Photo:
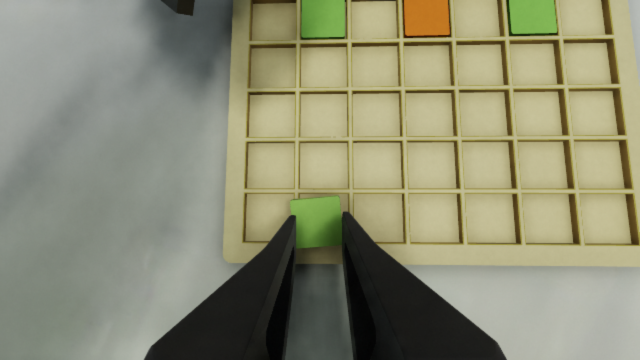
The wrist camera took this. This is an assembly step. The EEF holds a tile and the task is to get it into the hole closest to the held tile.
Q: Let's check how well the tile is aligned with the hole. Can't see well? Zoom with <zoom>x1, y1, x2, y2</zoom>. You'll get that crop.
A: <zoom>240, 180, 360, 300</zoom>
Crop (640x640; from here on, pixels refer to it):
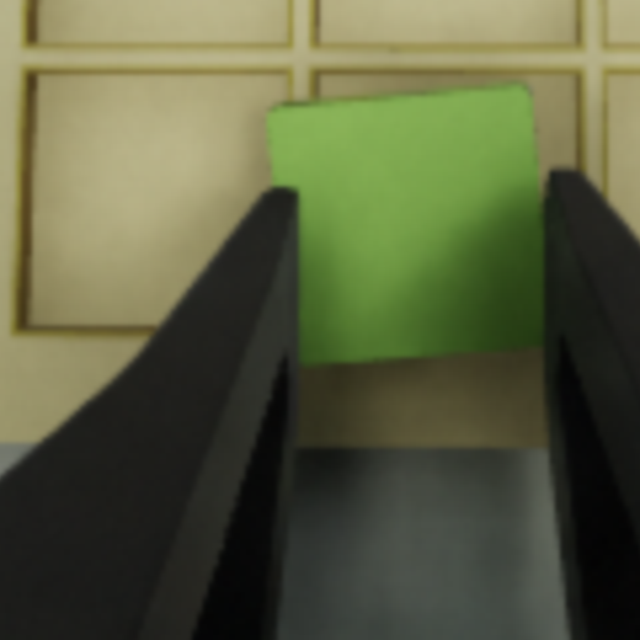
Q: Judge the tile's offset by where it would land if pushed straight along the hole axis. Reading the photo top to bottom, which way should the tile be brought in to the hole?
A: Toward the top
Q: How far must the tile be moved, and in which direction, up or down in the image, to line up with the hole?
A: 1.3 mm up
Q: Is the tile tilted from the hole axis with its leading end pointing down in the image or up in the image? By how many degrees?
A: Can't tell exactly from this view: somewhere between 28° up and 4° down. A closer look or another angle would help.
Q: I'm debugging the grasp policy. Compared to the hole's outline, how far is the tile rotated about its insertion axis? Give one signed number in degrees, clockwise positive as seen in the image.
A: -5°
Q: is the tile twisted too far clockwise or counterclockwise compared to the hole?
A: counterclockwise
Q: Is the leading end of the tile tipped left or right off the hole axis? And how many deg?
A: Can't tell exactly from this view: probably between 20° left and 12° right. I'd look again from closer, or from another side.
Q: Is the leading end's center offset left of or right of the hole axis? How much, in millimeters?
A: Left, 3.2 mm
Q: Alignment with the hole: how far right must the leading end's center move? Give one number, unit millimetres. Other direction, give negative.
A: 3.2
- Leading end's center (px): (412, 217)
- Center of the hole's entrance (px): (446, 202)
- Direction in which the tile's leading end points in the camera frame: [0.05, -0.09, 0.99]
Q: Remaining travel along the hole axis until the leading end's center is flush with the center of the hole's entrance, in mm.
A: Unclear from nearly end-on: probably 0 to 10 mm. A look from the side would settle it.
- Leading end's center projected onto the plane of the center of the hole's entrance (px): (414, 214)
